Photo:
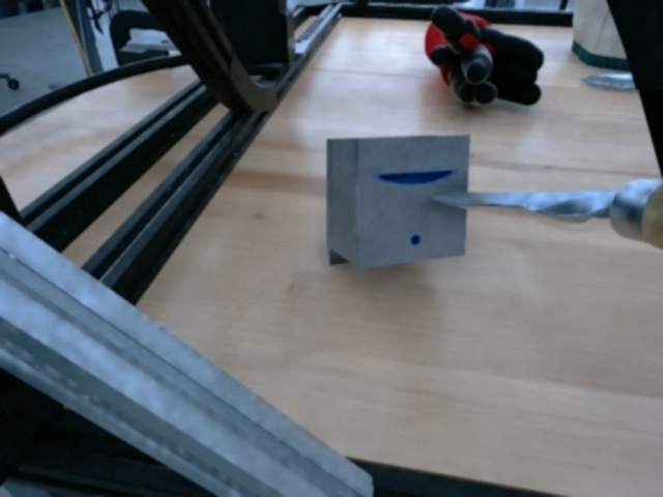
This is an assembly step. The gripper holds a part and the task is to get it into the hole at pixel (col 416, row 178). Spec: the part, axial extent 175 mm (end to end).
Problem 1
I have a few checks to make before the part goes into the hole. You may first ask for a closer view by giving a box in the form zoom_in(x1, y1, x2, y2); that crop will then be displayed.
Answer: zoom_in(290, 0, 640, 350)
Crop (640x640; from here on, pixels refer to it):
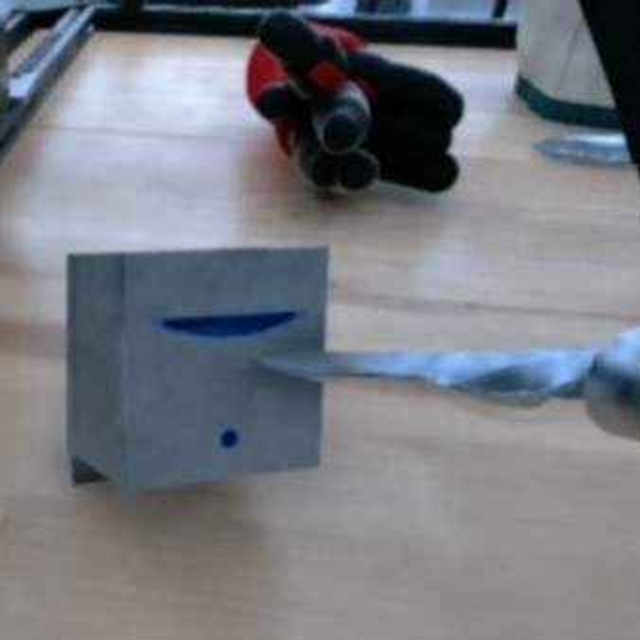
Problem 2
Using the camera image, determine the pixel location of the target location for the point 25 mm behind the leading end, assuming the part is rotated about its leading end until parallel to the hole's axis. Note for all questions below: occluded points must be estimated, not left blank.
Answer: (329, 366)
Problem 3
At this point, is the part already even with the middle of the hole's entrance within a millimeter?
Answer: yes
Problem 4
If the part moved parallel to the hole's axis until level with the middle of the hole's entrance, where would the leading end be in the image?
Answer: (262, 353)
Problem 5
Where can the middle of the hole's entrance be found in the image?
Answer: (230, 326)
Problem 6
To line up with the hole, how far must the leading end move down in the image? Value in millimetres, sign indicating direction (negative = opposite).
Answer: -5
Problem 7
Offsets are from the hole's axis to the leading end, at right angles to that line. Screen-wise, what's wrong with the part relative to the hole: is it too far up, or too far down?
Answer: It's too far down on the screen.
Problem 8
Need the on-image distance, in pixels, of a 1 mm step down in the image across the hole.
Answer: 4.7
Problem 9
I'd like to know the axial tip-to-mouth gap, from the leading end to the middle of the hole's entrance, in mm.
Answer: 0
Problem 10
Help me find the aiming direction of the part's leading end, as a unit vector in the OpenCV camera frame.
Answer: [-0.41, -0.21, 0.89]
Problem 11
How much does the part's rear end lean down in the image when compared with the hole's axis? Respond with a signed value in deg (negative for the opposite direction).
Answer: -1.1
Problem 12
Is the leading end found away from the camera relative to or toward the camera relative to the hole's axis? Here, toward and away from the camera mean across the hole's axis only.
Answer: away
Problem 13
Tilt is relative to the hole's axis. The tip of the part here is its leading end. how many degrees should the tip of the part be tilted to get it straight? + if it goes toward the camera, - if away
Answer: -6.5°
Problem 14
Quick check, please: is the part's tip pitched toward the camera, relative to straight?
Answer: Yes
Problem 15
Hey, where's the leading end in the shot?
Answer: (262, 353)
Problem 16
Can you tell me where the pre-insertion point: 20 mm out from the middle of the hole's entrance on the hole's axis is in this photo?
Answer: (280, 333)
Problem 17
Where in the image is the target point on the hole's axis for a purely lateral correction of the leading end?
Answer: (231, 326)
